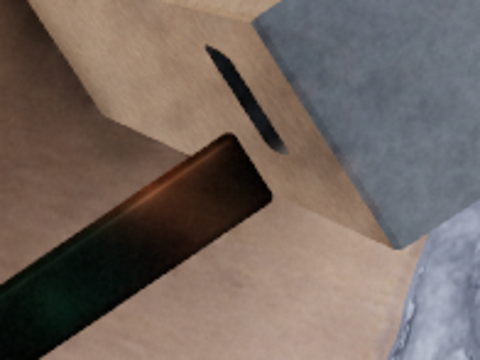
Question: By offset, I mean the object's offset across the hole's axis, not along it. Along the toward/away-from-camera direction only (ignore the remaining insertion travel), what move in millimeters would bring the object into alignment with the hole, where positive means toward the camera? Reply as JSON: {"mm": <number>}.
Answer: {"mm": -2.9}
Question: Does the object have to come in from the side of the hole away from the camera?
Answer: No
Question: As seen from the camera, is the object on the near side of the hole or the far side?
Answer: near
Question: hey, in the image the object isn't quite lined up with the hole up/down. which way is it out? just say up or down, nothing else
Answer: down
